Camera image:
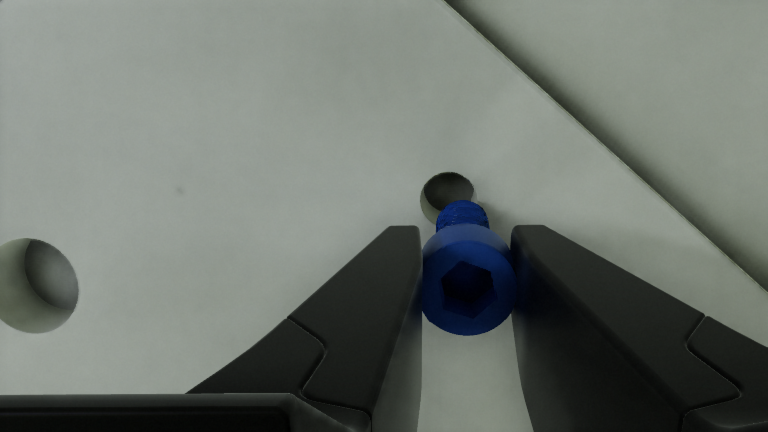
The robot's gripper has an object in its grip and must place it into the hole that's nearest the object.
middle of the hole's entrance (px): [448, 200]
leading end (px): [462, 223]
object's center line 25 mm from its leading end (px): [466, 280]
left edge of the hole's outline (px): [420, 199]
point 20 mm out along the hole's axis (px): [448, 223]
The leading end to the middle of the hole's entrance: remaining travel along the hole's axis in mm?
Can't tell exactly from nearly end-on: roughly 0 to 14 mm. A side view would settle it.
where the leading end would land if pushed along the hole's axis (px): [462, 220]
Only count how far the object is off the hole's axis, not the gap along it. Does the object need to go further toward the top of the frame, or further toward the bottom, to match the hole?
Further toward the top
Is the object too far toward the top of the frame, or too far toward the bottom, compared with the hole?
Too far toward the bottom
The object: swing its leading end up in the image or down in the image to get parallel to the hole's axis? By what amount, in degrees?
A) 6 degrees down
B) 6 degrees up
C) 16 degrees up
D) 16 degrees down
A
